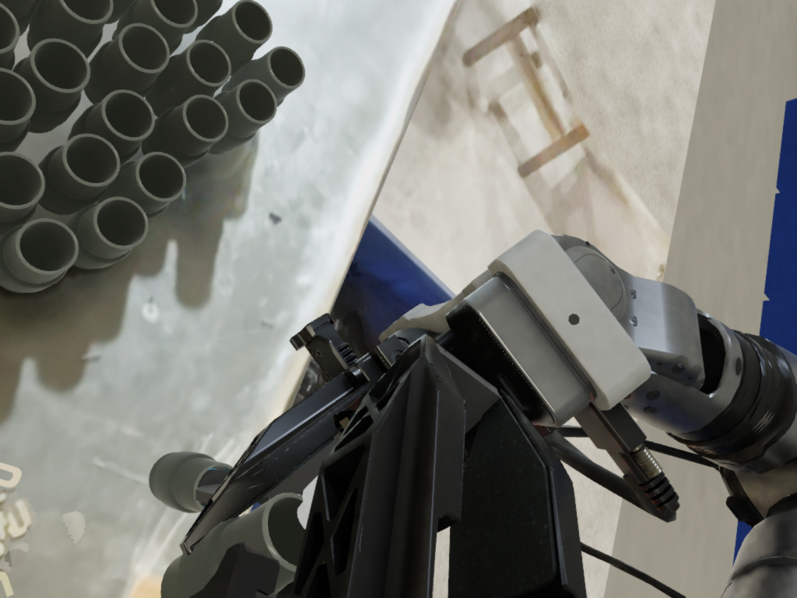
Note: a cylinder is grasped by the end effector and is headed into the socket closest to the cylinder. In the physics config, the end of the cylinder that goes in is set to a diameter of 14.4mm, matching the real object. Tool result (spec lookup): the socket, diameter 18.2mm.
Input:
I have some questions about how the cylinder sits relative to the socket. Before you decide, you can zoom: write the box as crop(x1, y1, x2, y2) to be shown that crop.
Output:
crop(220, 460, 350, 590)
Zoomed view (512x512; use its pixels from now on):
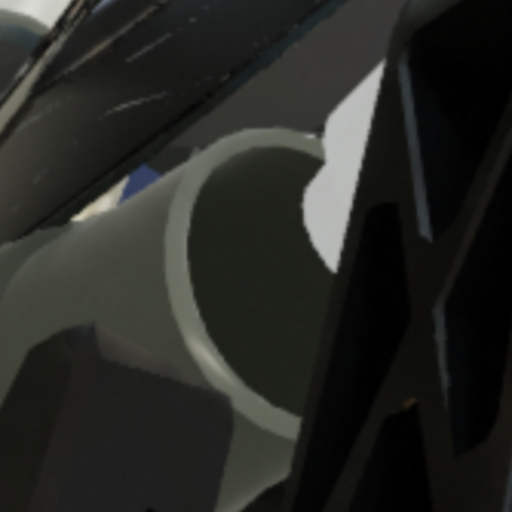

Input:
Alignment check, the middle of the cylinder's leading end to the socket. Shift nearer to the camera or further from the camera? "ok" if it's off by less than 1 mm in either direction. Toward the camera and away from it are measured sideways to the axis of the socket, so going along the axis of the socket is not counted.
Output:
Nearer

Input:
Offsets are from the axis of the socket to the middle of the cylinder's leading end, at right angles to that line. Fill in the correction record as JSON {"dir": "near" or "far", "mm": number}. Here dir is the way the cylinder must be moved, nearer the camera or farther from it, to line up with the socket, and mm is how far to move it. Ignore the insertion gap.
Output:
{"dir": "near", "mm": 1.7}

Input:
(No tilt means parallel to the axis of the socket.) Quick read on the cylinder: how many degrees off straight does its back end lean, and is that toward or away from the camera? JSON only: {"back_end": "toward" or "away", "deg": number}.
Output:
{"back_end": "away", "deg": 12}

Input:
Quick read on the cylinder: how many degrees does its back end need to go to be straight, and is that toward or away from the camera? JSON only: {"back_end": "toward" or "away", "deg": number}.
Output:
{"back_end": "toward", "deg": 12}

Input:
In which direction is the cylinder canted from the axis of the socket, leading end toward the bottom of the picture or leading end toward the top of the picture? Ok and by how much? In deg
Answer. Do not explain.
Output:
Down, 11 degrees

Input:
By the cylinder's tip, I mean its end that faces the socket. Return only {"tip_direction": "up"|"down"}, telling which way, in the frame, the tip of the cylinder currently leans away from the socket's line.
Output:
{"tip_direction": "down"}
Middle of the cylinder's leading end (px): (362, 238)
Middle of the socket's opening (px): (305, 275)
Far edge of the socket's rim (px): (393, 220)
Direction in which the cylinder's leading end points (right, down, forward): [-0.67, 0.70, 0.25]
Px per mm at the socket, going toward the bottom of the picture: 15.5
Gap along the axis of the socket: 4.4 mm
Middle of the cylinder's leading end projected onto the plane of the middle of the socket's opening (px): (322, 263)
